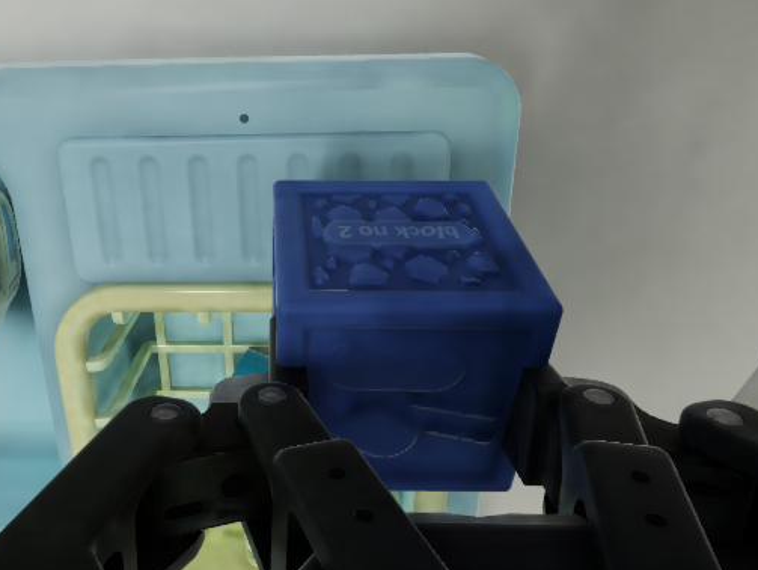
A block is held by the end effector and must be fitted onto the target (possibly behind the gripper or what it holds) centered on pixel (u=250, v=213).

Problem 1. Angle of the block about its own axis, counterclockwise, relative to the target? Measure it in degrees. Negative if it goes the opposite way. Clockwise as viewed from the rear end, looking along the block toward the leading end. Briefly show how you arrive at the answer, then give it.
Across its leading end, its midline runs from (271, 265) to (471, 266)
Matched to the target, that would run from (271, 269) to (472, 262)
So it's rolled about 3° clockwise
Answer: -3
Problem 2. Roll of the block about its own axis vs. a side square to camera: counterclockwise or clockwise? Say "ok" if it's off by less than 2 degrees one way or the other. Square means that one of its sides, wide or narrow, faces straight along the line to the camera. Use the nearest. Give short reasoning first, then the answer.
Across its leading end, its midline runs from (271, 265) to (471, 266)
Square to the camera, that would run from (275, 288) to (472, 243)
So it's rolled about 16° clockwise
Answer: Clockwise
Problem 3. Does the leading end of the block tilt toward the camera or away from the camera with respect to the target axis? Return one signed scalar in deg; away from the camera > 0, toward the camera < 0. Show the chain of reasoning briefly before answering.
Leading end at (371, 266)
50 mm back along its center line: (402, 398)
If it were straight, that would be at (389, 362)
The difference has a component of 37.7 px away from the camera
At about 4.12 px/mm, that's 37.7 / 4.12 = 9.2 mm
Its rear end leans asin(9.2 / 50) = 11° that way, so its leading end points toward the camera
Answer: -11
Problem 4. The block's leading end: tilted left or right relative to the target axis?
Left
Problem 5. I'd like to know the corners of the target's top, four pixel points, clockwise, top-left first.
(52, 139), (452, 129), (441, 284), (75, 285)
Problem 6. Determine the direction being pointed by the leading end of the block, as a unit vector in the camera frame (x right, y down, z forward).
[0.02, -0.55, 0.83]
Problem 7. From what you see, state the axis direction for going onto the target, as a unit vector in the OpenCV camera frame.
[0.09, -0.39, 0.92]
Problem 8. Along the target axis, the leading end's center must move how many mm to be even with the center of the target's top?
38.8 mm
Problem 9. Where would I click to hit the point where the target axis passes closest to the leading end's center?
(237, 258)
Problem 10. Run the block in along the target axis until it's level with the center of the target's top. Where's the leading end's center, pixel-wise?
(362, 219)
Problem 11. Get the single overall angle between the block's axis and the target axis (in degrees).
11 degrees
